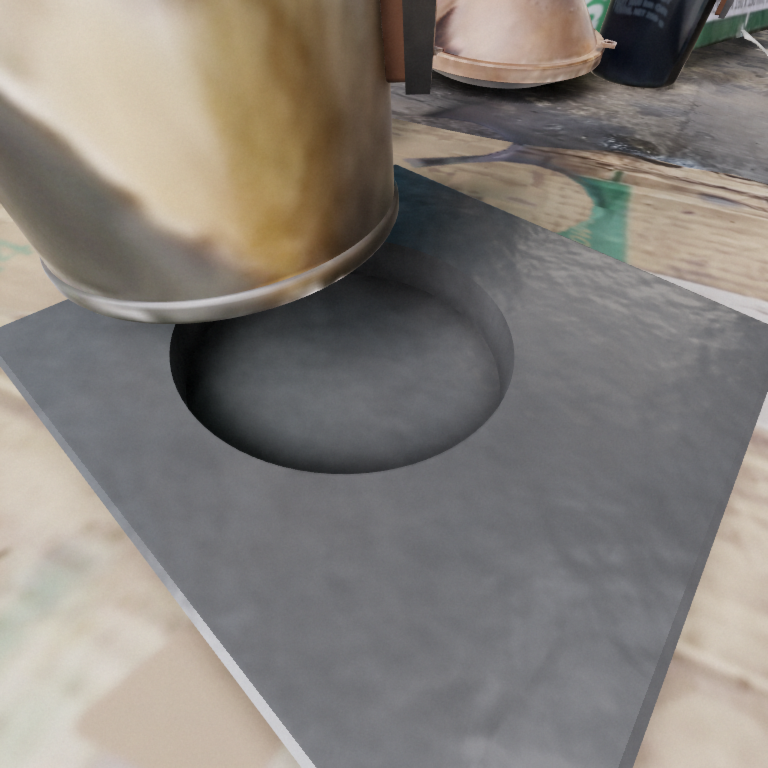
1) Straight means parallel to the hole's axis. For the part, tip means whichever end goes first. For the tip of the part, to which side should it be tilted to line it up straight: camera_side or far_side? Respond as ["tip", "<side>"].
["tip", "far_side"]
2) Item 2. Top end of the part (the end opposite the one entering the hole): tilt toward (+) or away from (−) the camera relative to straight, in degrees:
-2°
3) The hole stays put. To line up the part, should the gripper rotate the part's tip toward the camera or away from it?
Rotate the tip 2° away from the camera.
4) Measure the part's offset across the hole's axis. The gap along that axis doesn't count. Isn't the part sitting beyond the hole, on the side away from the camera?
Yes
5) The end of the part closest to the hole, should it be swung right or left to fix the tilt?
It should be swung left.
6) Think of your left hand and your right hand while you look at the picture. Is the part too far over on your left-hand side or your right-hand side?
It's too far over on the left-hand side.
